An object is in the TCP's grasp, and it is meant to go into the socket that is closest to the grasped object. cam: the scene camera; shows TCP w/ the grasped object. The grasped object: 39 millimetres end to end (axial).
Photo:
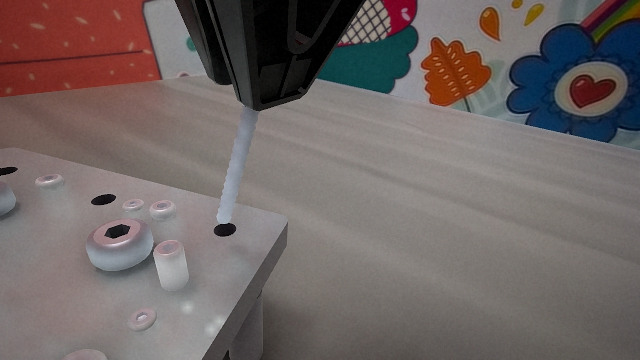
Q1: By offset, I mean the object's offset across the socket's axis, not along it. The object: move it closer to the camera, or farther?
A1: Farther
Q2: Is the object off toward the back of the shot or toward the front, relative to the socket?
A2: Toward the front
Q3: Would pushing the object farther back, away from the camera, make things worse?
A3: No
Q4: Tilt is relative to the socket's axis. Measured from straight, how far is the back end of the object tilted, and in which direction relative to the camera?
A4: 7.4°, toward the camera
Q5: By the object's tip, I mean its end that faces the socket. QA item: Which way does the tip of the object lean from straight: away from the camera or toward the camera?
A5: The tip leans 7.4° away from the camera.
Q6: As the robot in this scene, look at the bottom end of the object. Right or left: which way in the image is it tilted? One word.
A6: left
